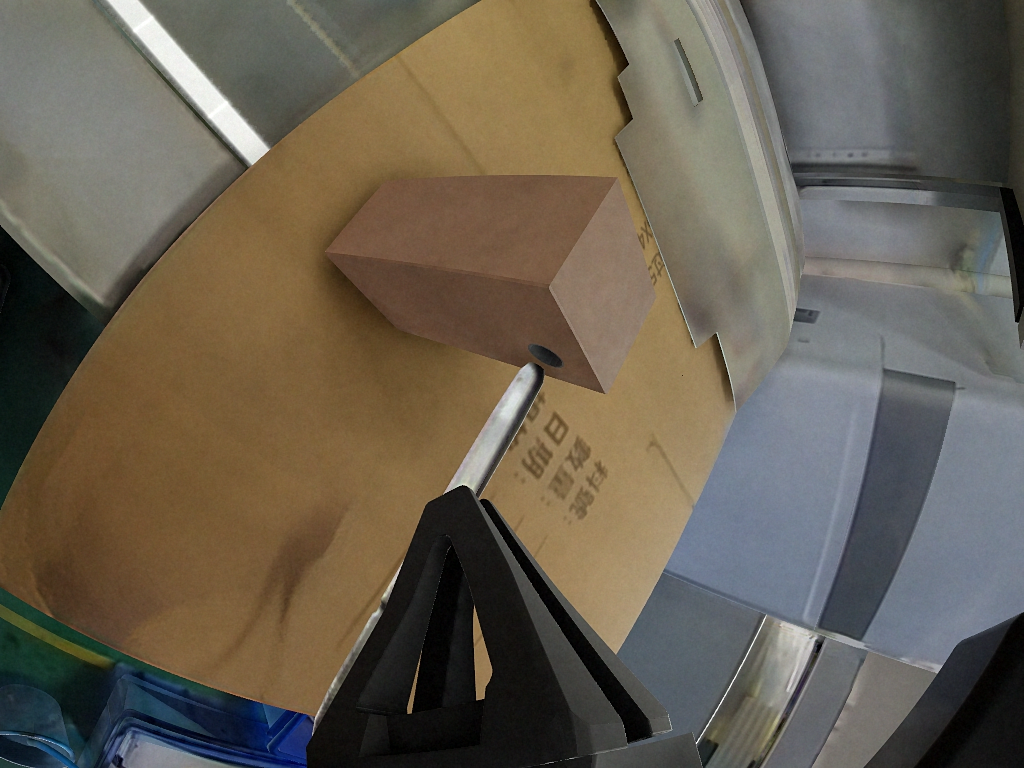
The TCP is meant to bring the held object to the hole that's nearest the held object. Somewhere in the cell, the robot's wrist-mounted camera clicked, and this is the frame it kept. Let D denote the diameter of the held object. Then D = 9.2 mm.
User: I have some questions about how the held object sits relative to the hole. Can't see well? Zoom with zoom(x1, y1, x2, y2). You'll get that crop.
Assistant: zoom(440, 310, 580, 450)
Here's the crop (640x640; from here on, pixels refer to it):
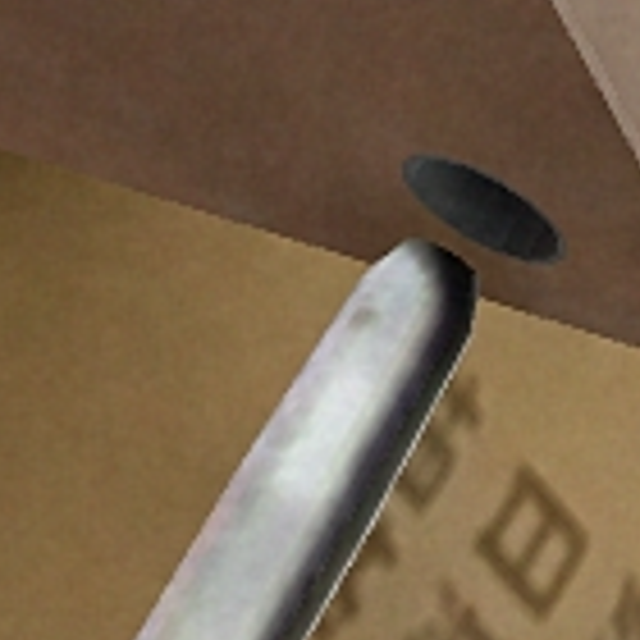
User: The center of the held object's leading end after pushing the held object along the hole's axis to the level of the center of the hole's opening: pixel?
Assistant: [455, 240]
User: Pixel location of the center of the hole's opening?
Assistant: [483, 210]
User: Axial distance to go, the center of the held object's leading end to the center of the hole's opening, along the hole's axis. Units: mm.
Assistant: 1.5 mm
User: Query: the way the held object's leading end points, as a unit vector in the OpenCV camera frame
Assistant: [0.49, -0.82, 0.30]
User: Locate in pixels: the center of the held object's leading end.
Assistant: [444, 258]
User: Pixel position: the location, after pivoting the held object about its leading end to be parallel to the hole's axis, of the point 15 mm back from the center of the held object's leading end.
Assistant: [333, 446]
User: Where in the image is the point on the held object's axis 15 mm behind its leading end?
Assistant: [335, 445]
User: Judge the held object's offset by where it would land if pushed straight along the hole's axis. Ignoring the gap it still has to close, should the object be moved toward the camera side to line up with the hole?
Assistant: Yes
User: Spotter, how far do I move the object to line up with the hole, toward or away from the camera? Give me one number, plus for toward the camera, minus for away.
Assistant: +7.4 mm
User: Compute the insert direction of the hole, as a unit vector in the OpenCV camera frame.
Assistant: [0.50, -0.82, 0.28]
